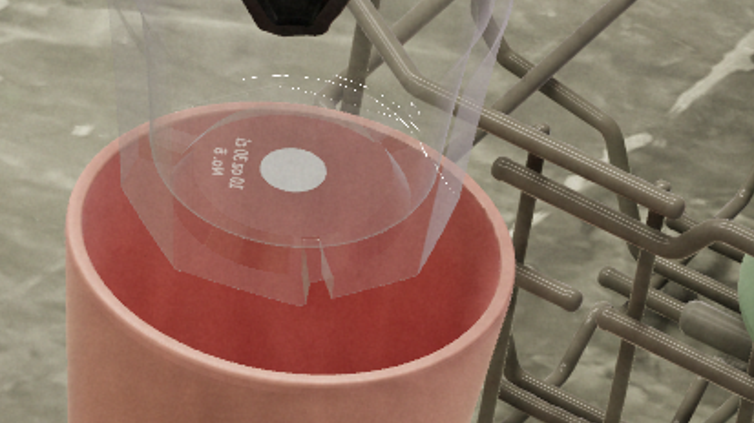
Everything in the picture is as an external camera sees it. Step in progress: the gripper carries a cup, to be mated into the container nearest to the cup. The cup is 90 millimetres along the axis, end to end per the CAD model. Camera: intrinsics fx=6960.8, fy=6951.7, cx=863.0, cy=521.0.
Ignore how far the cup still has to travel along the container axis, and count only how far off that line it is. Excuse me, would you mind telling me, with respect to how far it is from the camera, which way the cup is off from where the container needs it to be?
Too far from the camera
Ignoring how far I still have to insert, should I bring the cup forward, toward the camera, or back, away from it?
I should bring it forward.
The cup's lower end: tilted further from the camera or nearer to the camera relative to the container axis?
Further
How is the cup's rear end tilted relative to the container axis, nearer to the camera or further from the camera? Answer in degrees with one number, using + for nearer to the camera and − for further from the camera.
3.4
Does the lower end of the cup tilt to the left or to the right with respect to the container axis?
Right
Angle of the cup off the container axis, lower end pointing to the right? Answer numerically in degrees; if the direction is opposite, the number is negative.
2.4
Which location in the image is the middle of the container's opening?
[292, 238]
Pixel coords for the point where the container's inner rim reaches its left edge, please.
[82, 205]
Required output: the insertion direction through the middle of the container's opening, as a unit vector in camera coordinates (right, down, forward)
[-0.17, 0.75, 0.64]
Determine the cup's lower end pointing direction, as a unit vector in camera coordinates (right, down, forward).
[-0.13, 0.72, 0.68]
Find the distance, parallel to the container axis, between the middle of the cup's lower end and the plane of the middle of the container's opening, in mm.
3.2 mm
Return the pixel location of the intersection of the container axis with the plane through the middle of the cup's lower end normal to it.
[294, 225]
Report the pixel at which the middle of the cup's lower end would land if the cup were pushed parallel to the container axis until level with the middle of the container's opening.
[288, 206]
